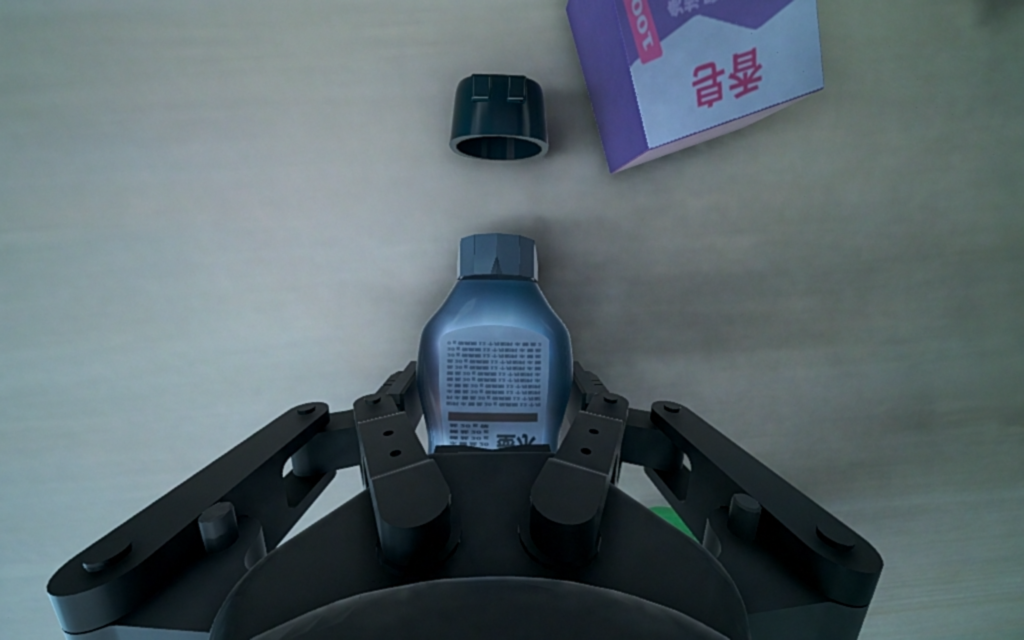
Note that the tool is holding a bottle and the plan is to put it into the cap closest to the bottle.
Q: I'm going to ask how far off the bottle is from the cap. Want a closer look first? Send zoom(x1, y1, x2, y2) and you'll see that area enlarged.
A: zoom(250, 30, 780, 560)
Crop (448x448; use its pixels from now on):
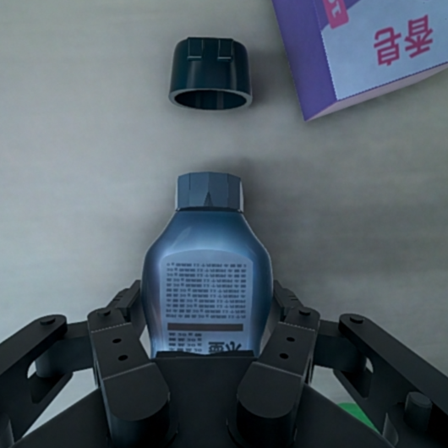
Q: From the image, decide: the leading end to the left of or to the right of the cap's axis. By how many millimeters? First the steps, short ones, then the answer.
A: Leading end at (209, 181), cap at (210, 101)
Gap along the axis ≈ 37.4 mm
Pushed straight in, it lands at (210, 102)
Its miss has a component of 0.5 px to the left
Scale that way ≈ 2.07 px/mm
Offset = 0.5 / 2.07 = 0.2 mm
So: 0.2 mm left
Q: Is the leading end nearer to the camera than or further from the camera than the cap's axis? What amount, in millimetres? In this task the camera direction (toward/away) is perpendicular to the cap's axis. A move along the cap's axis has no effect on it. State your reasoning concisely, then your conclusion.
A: Leading end at (209, 181), cap at (210, 101)
Gap along the axis ≈ 37.4 mm
Pushed straight in, it lands at (210, 102)
Its miss has a component of 1.5 px further from the camera
Scale that way ≈ 0.57 px/mm
Offset = 1.5 / 0.57 = 2.6 mm
So: 2.6 mm further
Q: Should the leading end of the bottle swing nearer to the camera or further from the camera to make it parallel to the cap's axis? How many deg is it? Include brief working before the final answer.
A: If it were straight, the bottle would be seen about 91° from end-on
It's seen about 75° from end-on
Its tail end leans 91 - 75 = 16° nearer to the camera, so its leading end points further from the camera
So: 16 deg nearer
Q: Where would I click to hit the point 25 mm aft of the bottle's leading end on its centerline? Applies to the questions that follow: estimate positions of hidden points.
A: (208, 228)
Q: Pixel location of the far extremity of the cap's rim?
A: (210, 110)
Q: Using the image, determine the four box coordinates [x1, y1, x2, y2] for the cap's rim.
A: [174, 89, 246, 109]
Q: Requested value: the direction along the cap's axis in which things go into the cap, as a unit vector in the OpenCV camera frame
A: [0.02, -0.97, -0.24]
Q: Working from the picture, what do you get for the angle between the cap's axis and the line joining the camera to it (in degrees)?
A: 76
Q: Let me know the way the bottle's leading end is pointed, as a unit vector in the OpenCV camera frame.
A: [0.02, -1.00, 0.02]
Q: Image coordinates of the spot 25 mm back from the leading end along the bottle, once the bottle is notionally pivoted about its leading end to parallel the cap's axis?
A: (209, 228)
